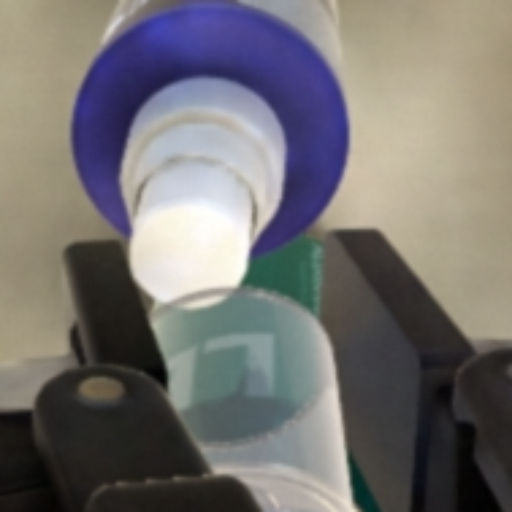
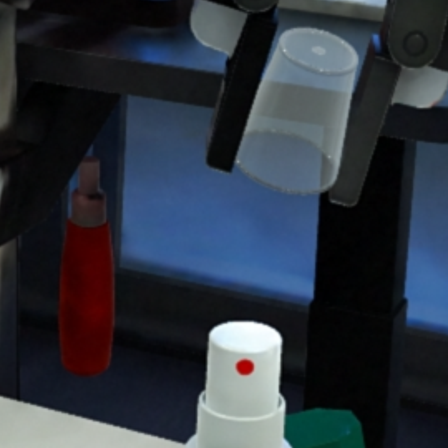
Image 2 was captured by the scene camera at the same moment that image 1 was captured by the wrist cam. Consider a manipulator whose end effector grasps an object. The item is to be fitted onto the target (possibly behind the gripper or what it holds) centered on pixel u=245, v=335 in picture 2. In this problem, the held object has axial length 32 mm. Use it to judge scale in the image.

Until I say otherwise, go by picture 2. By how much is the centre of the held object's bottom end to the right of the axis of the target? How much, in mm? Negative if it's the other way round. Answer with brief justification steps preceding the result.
Leading end at (284, 162), target at (245, 335)
Gap along the axis ≈ 43.0 mm
Pushed straight on, it lands at (274, 327)
Its miss has a component of 28.3 px right
Scale that way ≈ 4.09 px/mm
Offset = 28.3 / 4.09 = 6.9 mm
Answer: 6.9
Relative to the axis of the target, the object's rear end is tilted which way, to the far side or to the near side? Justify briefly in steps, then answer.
If it were straight, the object would be seen about 70° from end-on
It's seen about 58° from end-on
Its rear end leans 70 - 58 = 12° to the near side, so its leading end points to the far side
Answer: Near side
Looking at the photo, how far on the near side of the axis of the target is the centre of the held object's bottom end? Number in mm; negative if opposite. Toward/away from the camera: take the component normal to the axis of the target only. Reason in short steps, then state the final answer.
Picture 2: leading end at (284, 162), target at (245, 335)
Picture 1: leading end at (222, 369), target at (187, 258)
Let g be the gap along the axis, d the offset away from picture 2's camera, and s the offset to the right in picture 2
s ≈ 6.9 mm
In picture 2 it looks 41.3 mm out along the axis: 0.91 g + 0.41 d = 41.3
In picture 1 it looks 12.5 mm out along the axis: 0.42 g - 0.9 d - 0.11 s = 12.5
Solving: g = 43.0 mm, d = 5.3 mm
Answer: -5.3
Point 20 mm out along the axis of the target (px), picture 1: (177, 318)
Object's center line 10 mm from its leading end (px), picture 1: (235, 427)
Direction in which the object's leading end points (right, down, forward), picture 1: [0.02, -0.56, 0.83]
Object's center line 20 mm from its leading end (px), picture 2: (306, 91)
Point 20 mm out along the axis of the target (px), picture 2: (249, 259)
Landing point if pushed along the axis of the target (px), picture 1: (235, 227)
